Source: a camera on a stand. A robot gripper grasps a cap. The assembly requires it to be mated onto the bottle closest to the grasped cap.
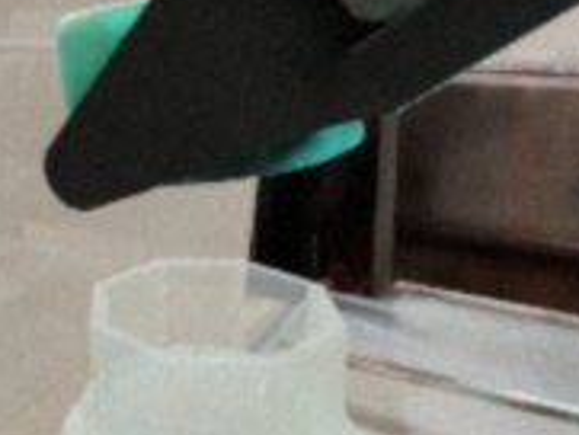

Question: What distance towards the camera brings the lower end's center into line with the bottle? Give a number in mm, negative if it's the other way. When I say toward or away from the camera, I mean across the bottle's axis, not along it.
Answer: 12.2
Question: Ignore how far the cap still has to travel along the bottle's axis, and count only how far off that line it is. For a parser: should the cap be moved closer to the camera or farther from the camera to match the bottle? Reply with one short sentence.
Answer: It should be moved closer to the camera.
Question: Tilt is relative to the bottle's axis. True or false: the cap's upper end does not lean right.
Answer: true
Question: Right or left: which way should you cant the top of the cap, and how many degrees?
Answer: Right, 6 degrees
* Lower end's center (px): x=210, y=150
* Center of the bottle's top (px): x=209, y=303
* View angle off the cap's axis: 78 degrees
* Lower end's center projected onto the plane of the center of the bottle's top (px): x=211, y=258
